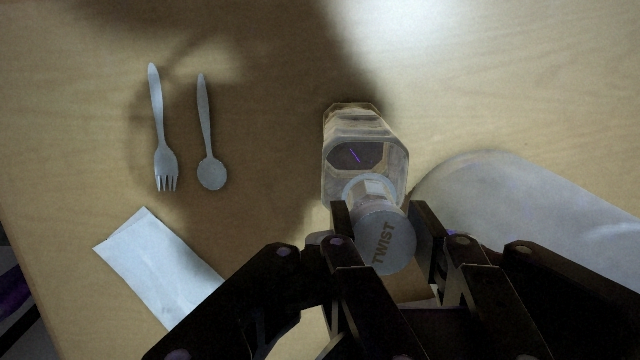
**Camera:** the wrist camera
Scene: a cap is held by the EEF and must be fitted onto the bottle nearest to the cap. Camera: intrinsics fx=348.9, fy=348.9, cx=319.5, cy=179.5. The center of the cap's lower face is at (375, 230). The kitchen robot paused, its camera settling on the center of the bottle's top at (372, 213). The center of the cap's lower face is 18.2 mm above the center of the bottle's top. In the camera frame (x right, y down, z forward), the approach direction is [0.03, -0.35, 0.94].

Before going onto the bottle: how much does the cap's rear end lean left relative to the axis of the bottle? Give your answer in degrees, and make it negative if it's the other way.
-5.7
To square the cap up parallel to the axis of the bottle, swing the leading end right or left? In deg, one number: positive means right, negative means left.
+5.7
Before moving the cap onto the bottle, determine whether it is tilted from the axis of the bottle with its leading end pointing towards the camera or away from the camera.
away
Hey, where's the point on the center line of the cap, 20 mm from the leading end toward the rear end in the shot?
(383, 243)
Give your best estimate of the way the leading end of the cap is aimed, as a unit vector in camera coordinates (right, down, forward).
[-0.01, -0.14, 0.99]
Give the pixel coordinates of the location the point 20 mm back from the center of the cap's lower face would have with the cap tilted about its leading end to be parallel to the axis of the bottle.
(380, 252)
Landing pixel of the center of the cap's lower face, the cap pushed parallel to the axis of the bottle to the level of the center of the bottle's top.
(371, 213)
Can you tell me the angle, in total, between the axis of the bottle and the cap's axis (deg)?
12.8°
